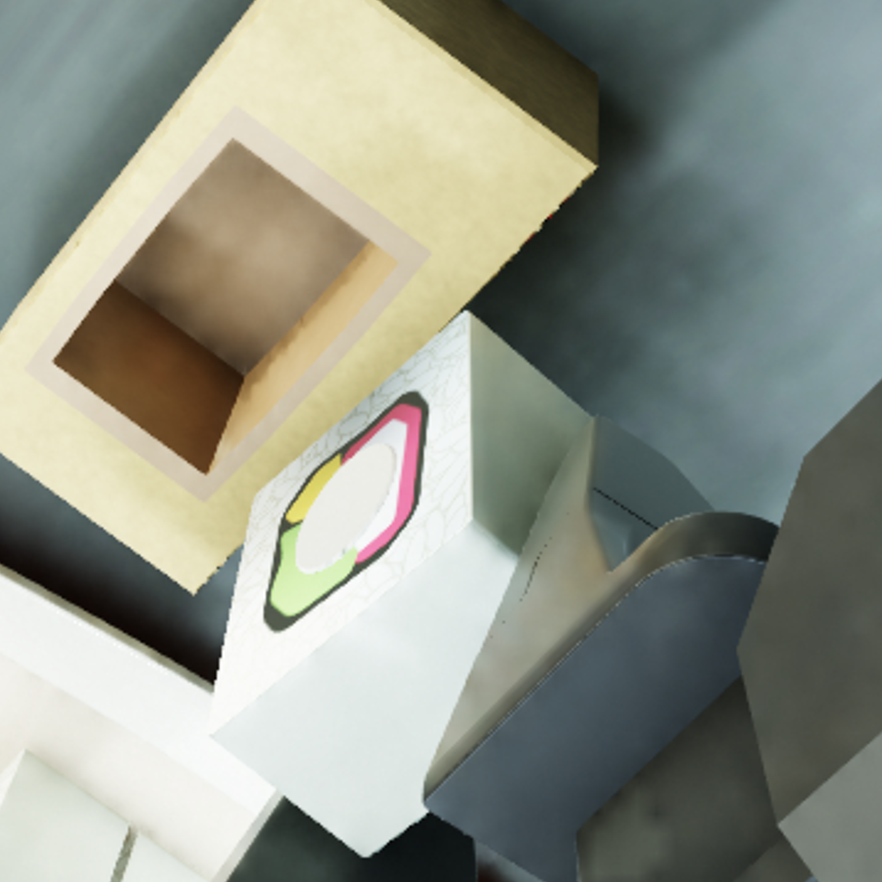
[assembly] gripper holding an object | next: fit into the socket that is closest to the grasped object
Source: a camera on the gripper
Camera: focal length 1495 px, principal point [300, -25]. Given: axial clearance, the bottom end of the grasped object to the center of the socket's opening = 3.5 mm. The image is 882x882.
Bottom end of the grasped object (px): [423, 459]
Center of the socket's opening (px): [218, 314]
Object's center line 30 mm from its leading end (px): [415, 644]
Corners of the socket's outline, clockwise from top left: [229, 134], [402, 264], [208, 478], [48, 360]
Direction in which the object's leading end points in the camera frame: [0.10, -0.32, 0.94]
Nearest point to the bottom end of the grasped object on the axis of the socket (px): [212, 329]
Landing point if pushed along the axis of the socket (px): [426, 441]
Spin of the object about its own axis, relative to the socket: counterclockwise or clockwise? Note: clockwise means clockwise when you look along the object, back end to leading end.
Clockwise
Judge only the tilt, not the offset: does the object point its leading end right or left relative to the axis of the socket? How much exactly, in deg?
Left, 5 degrees
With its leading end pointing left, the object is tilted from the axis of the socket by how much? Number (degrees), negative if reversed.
5
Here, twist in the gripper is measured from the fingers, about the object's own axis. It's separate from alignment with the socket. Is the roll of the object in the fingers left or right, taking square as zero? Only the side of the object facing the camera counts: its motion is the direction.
Right
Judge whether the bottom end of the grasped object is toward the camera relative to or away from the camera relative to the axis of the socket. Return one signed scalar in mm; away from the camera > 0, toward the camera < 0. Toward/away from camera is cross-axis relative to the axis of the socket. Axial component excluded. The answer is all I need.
8.0
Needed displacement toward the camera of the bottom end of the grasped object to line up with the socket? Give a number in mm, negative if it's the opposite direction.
8.0
